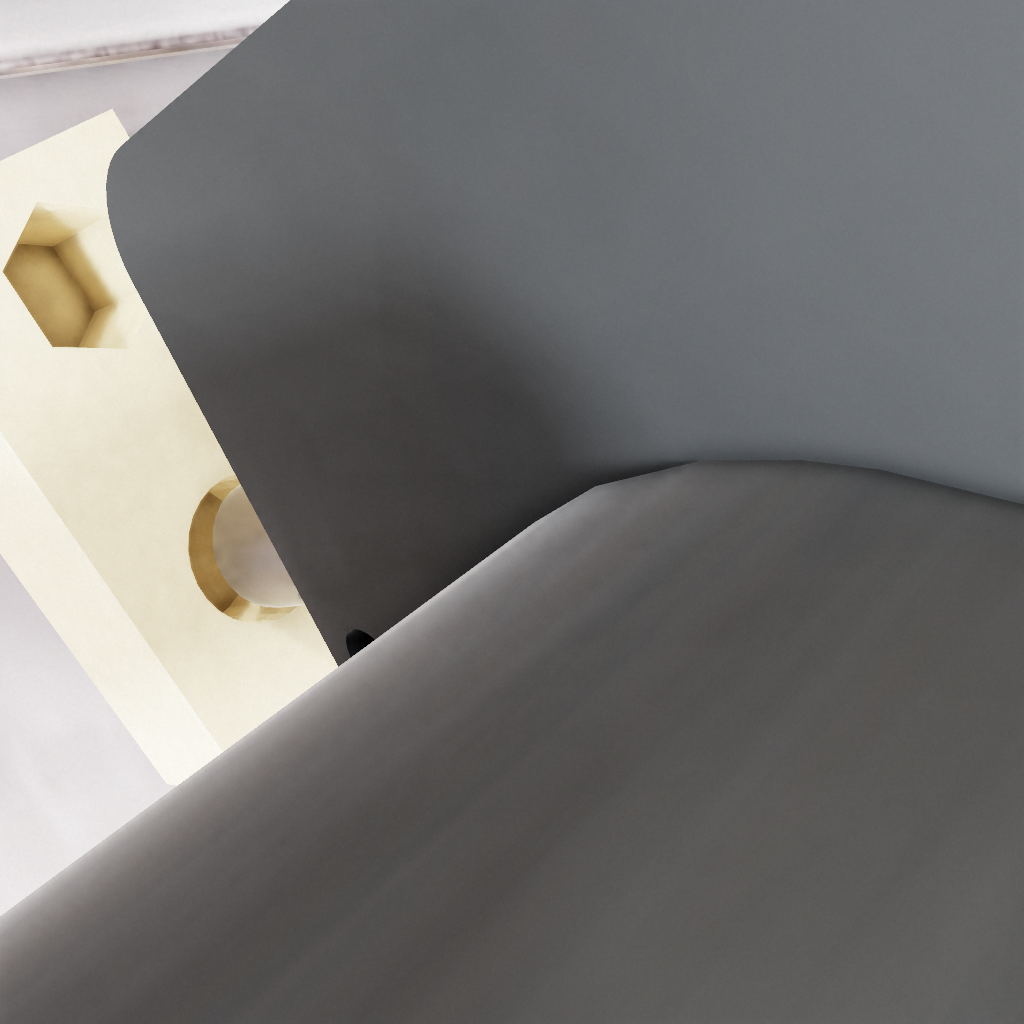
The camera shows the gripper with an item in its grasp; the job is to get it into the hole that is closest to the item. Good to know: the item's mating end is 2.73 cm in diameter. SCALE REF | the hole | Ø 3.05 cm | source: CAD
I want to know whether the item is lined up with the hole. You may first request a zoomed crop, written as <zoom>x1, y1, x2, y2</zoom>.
<zoom>110, 440, 370, 700</zoom>
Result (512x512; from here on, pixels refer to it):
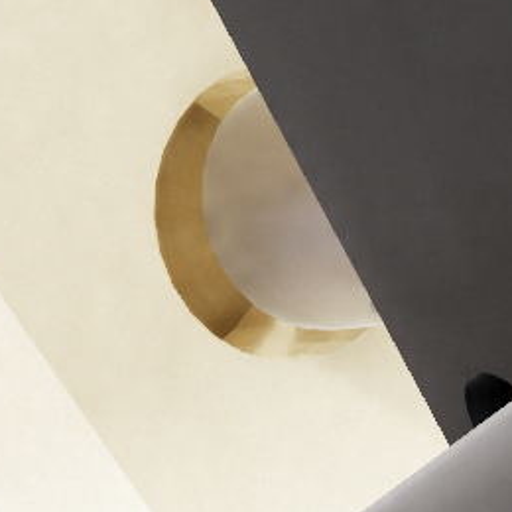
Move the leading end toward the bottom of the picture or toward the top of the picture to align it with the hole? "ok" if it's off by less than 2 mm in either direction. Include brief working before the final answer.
Leading end at x=310, y=202, hole at x=289, y=210
Gap along the axis ≈ 1.5 mm
Pushed straight in, it lands at x=302, y=203
Its miss has a component of 5.7 px toward the top of the picture
Scale that way ≈ 9.77 px/mm
Offset = 5.7 / 9.77 = 0.6 mm
Answer: ok
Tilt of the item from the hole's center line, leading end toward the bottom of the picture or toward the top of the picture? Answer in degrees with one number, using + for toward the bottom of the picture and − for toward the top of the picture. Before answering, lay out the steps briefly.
Leading end at x=310, y=202
10 mm back along its center line: x=363, y=190
If it were straight, that would be at x=366, y=195
The difference has a component of 5.4 px toward the top of the picture
At about 10.08 px/mm, that's 5.4 / 10.08 = 0.5 mm
Its back end leans asin(0.5 / 10) = 3° that way, so its leading end points toward the bottom of the picture
Answer: 3
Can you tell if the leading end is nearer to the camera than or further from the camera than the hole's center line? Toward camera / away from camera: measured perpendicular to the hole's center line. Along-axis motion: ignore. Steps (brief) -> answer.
Leading end at x=310, y=202, hole at x=289, y=210
Gap along the axis ≈ 1.5 mm
Pushed straight in, it lands at x=302, y=203
Its miss has a component of 14.3 px further from the camera
Scale that way ≈ 8.4 px/mm
Offset = 14.3 / 8.4 = 1.7 mm
Answer: Further
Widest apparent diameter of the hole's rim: 298 px
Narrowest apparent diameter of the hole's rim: 256 px
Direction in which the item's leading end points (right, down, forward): [-0.67, 0.14, 0.73]
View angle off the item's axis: 32°
